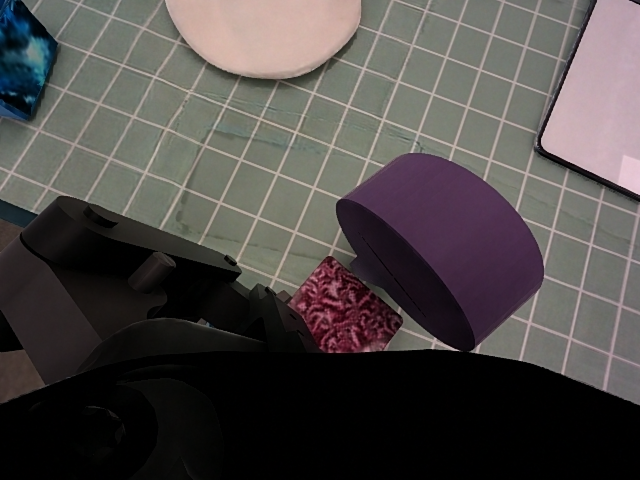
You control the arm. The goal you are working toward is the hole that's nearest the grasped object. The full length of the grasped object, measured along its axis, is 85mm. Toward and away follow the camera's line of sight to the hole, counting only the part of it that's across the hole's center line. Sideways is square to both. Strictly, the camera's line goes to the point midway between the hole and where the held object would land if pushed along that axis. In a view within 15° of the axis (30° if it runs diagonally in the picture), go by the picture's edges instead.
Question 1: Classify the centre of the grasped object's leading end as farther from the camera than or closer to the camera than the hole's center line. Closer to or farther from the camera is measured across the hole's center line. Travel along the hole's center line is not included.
farther

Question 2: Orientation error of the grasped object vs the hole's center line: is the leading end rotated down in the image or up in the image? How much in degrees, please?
11° up

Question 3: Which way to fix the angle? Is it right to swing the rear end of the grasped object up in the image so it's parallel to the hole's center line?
yes

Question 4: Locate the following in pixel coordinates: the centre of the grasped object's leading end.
(366,286)

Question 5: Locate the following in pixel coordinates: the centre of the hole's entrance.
(390,273)

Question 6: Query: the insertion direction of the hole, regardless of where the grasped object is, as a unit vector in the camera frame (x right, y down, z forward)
[0.79, -0.60, 0.11]

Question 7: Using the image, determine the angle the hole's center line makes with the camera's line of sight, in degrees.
76

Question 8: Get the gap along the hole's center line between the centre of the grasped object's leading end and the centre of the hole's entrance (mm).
12

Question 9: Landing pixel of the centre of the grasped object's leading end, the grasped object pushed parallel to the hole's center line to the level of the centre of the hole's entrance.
(382,273)

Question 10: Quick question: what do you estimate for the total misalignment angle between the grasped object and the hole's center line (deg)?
11
